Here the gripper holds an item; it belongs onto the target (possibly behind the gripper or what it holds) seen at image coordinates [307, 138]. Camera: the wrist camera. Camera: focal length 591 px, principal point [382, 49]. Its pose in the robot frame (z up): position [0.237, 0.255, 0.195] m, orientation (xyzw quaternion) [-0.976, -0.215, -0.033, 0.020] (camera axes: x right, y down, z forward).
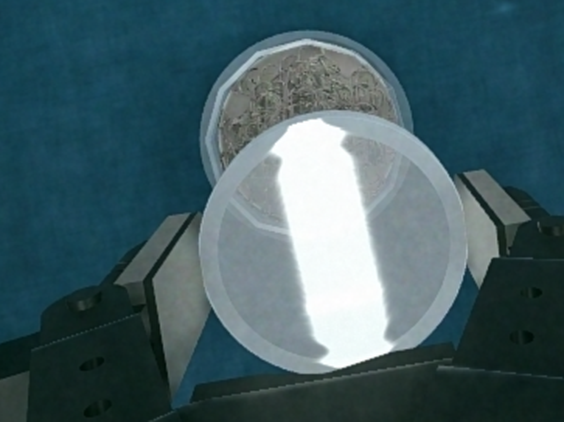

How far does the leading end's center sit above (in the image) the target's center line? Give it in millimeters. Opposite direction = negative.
-20.4

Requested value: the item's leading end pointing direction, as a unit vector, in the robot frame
[-0.06, 0.09, -0.99]

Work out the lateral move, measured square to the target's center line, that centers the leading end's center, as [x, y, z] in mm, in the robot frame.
[-15.6, 15.3, 0.0]

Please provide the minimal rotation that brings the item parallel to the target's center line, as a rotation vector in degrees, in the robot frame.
[-5, -3, 0]

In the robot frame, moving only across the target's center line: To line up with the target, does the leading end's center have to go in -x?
Yes

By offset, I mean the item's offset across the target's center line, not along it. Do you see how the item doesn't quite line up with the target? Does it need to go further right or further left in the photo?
It needs to go further left.

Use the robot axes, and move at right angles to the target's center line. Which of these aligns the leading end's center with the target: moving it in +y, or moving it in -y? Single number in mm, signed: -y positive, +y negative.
-15.3
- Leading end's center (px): [335, 236]
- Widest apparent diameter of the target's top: 201 px
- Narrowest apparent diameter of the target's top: 195 px
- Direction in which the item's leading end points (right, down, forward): [-0.09, -0.08, 0.99]
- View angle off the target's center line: 7.7°

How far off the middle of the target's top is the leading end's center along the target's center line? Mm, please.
Unclear when looking along the axis: roughly 6 to 23 mm. A side view would settle it.
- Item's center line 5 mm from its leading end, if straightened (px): [335, 243]
